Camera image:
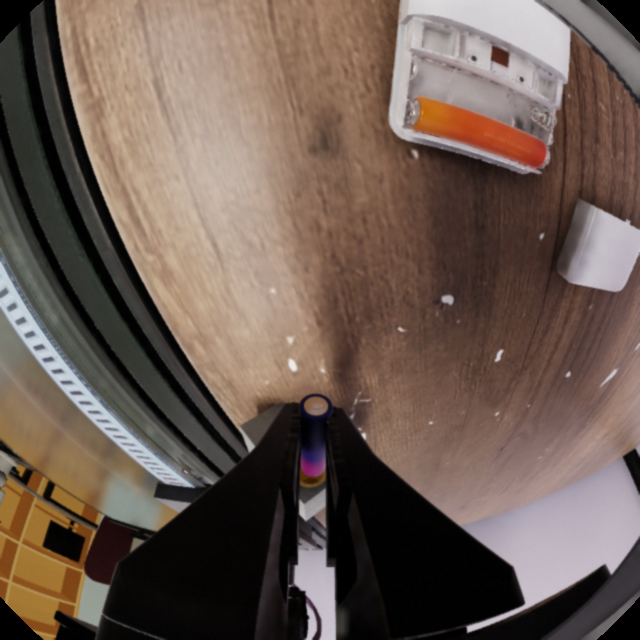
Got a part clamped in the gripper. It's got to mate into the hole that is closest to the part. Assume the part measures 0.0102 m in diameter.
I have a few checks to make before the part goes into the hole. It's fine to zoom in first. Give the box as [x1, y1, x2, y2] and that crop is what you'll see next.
[270, 420, 390, 540]
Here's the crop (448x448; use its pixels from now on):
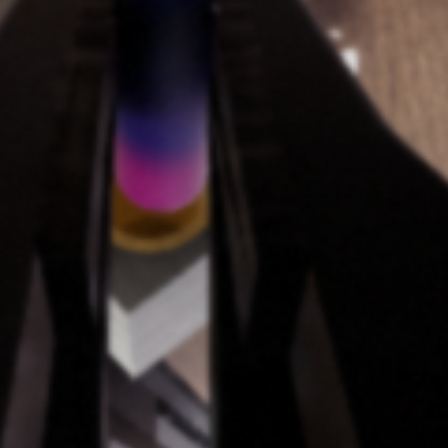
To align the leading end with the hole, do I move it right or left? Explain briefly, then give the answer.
Leading end at (161, 173), hole at (148, 188)
Gap along the axis ≈ 9.7 mm
Pushed straight in, it lands at (161, 205)
Its miss has a component of 12.8 px right
Scale that way ≈ 8.4 px/mm
Offset = 12.8 / 8.4 = 1.5 mm
=> Left
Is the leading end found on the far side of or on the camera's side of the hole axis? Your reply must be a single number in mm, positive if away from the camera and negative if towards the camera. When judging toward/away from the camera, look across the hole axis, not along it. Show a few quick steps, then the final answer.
Leading end at (161, 173), hole at (148, 188)
Gap along the axis ≈ 9.7 mm
Pushed straight in, it lands at (161, 205)
Its miss has a component of 16.9 px towards the camera
Scale that way ≈ 7.38 px/mm
Offset = 16.9 / 7.38 = 2.3 mm
=> -2.3
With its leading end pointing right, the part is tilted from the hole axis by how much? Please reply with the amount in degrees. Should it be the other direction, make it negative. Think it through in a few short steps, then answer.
Leading end at (161, 173)
30 mm back along its center line: (167, 34)
If it were straight, that would be at (161, 38)
The difference has a component of 6.5 px right
At about 11.15 px/mm, that's 6.5 / 11.15 = 0.6 mm
Its rear end leans asin(0.6 / 30) = 1° that way, so its leading end points left
=> -1
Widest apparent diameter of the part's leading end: 92 px
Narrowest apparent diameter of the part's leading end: 79 px
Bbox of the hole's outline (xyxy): [92, 139, 204, 238]
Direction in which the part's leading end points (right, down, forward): [-0.04, 0.81, 0.59]
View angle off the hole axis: 23 deg
